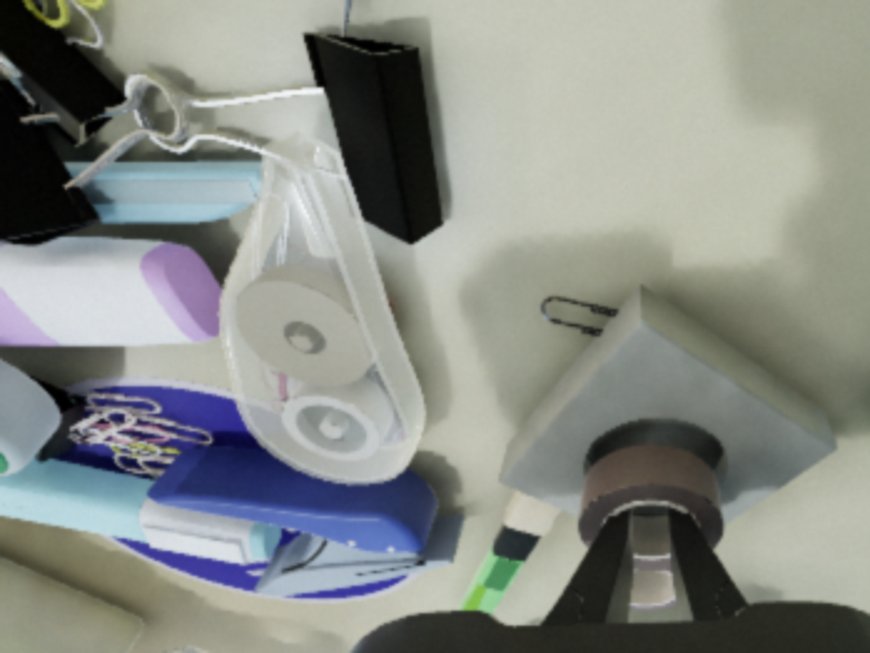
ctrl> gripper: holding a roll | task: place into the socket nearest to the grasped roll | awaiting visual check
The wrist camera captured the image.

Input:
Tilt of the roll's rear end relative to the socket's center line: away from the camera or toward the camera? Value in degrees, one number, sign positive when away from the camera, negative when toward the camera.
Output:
-1

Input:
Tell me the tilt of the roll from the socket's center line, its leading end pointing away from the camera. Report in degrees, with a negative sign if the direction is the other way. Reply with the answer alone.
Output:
1

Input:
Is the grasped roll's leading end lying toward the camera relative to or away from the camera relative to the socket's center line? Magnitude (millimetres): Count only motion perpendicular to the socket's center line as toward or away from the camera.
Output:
away, 7.9 mm

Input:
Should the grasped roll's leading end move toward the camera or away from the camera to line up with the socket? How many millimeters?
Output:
toward, 7.9 mm
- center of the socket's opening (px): [655, 471]
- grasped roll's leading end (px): [650, 491]
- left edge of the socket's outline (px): [583, 473]
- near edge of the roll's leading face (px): [648, 443]
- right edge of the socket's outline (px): [728, 468]
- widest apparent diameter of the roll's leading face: 136 px
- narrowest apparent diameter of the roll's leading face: 89 px
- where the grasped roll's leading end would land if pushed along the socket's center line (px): [650, 488]
